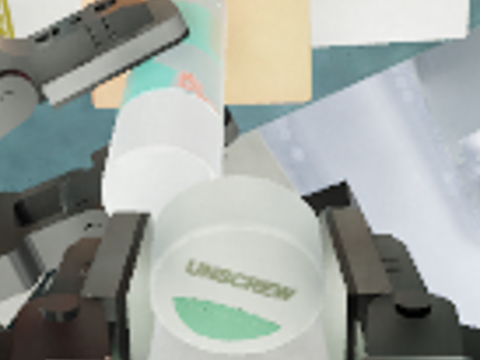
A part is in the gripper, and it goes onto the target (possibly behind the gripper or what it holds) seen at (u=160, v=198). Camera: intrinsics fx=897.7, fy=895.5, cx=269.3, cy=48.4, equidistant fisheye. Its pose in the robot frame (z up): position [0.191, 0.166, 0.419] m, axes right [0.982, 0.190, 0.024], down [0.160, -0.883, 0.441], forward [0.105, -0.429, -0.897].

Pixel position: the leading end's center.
[236, 244]
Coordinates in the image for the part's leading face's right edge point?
[321, 249]
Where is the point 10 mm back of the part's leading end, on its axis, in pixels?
[237, 280]
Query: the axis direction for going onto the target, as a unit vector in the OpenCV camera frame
[-0.02, -0.44, 0.90]
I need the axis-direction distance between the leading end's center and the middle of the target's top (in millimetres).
17.9 mm
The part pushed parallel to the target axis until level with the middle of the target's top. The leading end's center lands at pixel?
[237, 189]
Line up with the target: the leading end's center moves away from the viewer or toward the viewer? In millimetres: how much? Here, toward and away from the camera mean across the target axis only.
Away, 3.7 mm
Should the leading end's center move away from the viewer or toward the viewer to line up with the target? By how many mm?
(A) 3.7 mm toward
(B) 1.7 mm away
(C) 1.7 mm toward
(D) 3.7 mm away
D
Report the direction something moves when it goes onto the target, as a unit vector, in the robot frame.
[0.00, 0.00, -1.00]
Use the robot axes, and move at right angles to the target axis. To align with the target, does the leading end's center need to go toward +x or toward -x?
-x
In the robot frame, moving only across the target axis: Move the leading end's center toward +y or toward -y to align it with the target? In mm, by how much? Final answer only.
-y, 5.1 mm
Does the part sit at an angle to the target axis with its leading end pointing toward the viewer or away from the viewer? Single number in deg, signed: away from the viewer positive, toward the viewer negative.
-1
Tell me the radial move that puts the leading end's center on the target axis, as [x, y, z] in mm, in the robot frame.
[-14.9, -5.1, 0.0]
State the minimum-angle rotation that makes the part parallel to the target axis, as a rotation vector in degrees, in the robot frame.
[0, -1, 0]
